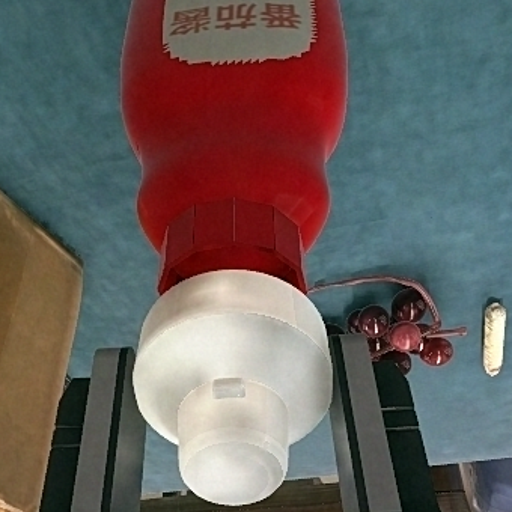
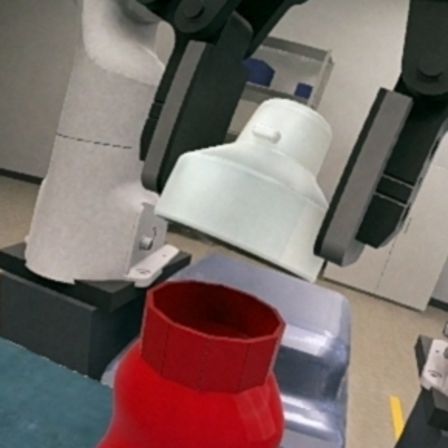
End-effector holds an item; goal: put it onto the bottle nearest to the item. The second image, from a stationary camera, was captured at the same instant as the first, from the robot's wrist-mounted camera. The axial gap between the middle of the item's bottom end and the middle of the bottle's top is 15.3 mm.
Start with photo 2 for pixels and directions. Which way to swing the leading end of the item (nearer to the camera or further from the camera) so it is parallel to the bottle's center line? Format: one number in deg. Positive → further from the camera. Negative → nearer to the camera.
16

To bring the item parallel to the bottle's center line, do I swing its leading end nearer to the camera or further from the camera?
Further

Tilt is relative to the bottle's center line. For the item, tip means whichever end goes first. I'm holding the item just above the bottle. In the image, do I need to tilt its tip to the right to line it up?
Yes

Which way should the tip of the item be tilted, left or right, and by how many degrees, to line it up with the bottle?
Right, 9 degrees
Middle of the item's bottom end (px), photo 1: (233, 346)
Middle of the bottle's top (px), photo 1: (232, 291)
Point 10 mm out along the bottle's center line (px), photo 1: (231, 326)
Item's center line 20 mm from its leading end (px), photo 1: (233, 411)
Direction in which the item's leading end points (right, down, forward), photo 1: [0.00, -0.60, 0.80]
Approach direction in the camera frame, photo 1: [0.01, -0.82, 0.57]
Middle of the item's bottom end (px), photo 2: (233, 248)
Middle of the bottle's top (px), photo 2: (216, 307)
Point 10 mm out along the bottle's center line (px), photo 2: (226, 269)
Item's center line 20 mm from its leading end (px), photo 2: (269, 172)
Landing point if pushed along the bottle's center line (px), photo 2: (217, 307)
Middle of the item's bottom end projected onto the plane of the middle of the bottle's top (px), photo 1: (233, 291)
